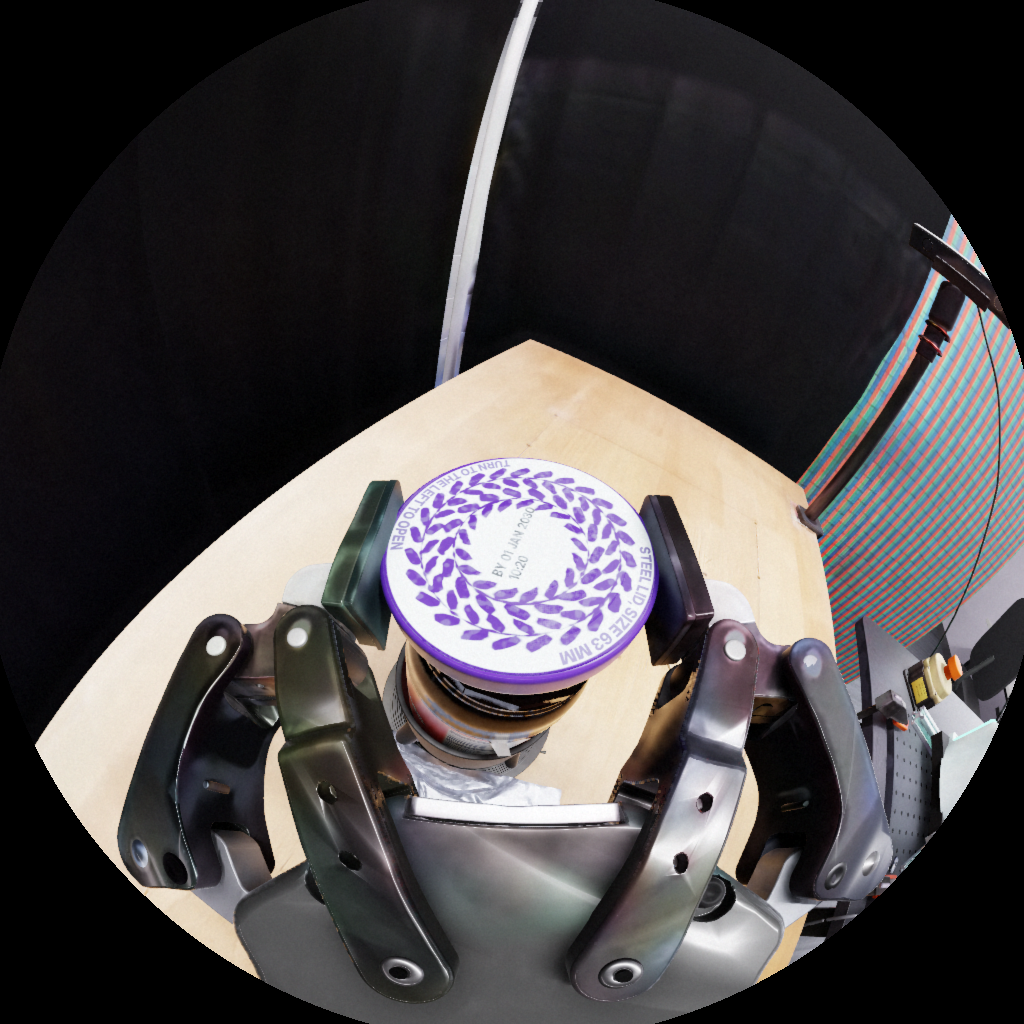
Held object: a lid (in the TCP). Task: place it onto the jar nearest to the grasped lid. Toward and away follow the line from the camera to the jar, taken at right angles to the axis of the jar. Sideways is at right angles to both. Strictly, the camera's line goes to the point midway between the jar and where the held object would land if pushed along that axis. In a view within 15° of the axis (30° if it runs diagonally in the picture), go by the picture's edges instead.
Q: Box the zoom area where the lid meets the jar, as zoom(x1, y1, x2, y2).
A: zoom(300, 410, 750, 860)
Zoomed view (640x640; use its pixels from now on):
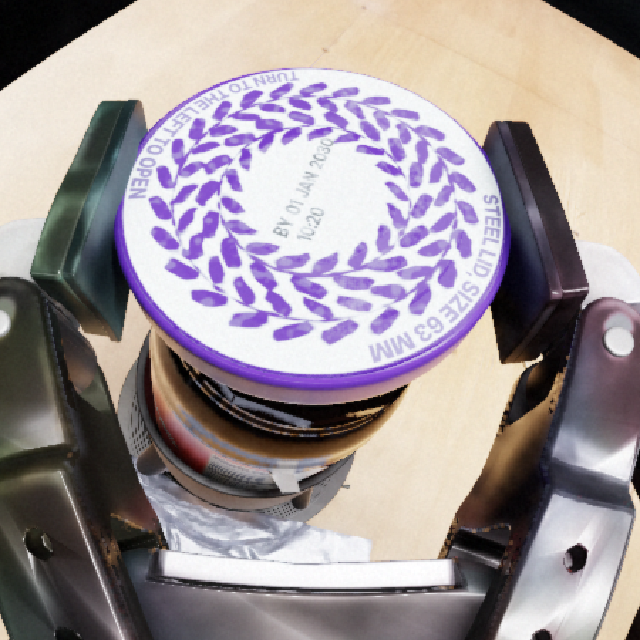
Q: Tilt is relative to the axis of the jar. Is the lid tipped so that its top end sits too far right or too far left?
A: left
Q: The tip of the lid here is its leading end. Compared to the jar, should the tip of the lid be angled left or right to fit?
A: Left.
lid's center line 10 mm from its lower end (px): (315, 187)
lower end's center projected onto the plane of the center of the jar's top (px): (285, 285)
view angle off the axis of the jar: 31°
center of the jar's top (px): (312, 286)
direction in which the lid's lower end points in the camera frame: [-0.03, 0.71, 0.71]
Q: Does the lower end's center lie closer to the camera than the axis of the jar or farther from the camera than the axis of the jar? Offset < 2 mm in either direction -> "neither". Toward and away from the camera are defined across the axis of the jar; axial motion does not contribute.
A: closer
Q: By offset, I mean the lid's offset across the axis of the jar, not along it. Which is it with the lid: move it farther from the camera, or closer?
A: Move it farther from the camera, 3 mm.
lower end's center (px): (312, 223)
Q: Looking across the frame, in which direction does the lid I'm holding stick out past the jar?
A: To the left.
